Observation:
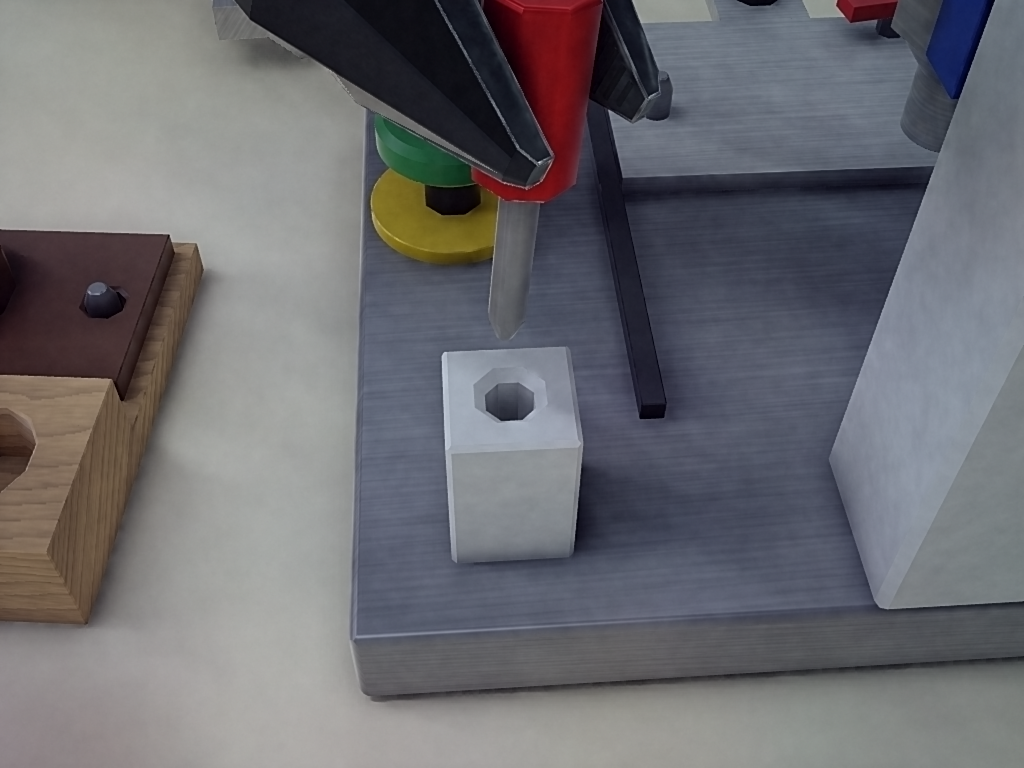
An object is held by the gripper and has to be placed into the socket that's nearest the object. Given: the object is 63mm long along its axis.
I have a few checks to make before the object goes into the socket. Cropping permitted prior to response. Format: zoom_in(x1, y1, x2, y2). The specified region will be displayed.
zoom_in(370, 210, 660, 500)
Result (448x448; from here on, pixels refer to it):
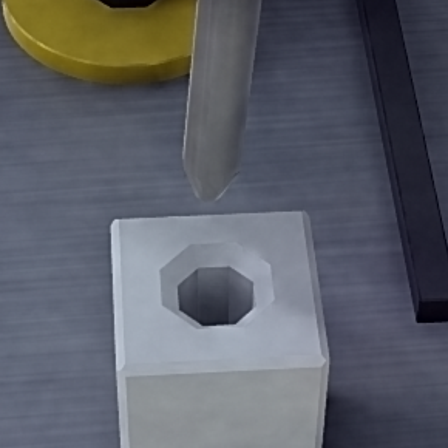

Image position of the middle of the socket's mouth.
(216, 284)

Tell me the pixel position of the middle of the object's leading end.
(207, 195)

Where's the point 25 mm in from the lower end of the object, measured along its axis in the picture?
(227, 12)

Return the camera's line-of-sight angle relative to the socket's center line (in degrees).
41 deg

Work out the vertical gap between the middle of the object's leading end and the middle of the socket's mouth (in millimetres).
16.1 mm

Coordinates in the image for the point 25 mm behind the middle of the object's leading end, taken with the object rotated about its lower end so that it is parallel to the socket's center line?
(208, 18)

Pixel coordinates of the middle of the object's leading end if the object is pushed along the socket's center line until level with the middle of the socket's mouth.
(207, 291)

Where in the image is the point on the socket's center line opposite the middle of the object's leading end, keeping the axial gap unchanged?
(218, 188)

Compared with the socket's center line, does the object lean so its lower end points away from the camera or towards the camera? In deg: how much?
Towards, 2 deg

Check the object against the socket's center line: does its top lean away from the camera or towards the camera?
Away

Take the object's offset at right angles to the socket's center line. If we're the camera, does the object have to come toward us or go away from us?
away from us

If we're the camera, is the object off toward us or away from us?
toward us

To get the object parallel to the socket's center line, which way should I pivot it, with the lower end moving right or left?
Right

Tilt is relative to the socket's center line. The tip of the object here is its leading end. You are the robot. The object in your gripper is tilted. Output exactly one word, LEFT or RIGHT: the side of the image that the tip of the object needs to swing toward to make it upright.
RIGHT
